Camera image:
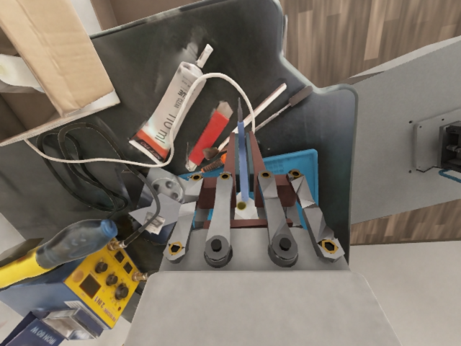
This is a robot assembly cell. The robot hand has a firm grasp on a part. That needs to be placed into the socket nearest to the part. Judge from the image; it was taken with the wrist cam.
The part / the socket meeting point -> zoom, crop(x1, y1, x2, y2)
crop(190, 150, 290, 250)
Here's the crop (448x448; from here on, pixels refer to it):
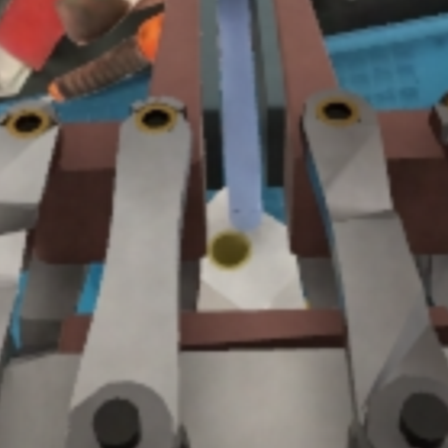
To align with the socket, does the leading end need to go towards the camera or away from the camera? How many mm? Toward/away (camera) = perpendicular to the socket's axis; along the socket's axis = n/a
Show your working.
Leading end at (245, 219), socket at (229, 250)
Gap along the axis ≈ 4.4 mm
Pushed straight in, it lands at (246, 226)
Its miss has a component of 22.0 px away from the camera
Scale that way ≈ 2.7 px/mm
Offset = 22.0 / 2.7 = 8.1 mm
Final answer: Towards, 8.1 mm
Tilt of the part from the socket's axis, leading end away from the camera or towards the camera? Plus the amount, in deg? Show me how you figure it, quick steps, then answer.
Leading end at (245, 219)
50 mm back along its center line: (239, 117)
If it were straight, that would be at (236, 120)
The difference has a component of 2.9 px away from the camera
At about 2.82 px/mm, that's 2.9 / 2.82 = 1.0 mm
Its back end leans asin(1.0 / 50) = 1° that way, so its leading end points towards the camera
Final answer: Towards, 1°
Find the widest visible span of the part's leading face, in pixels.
34 px
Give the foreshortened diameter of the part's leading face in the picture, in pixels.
28 px
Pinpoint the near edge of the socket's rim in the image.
(231, 266)
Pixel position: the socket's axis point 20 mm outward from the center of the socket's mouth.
(225, 216)
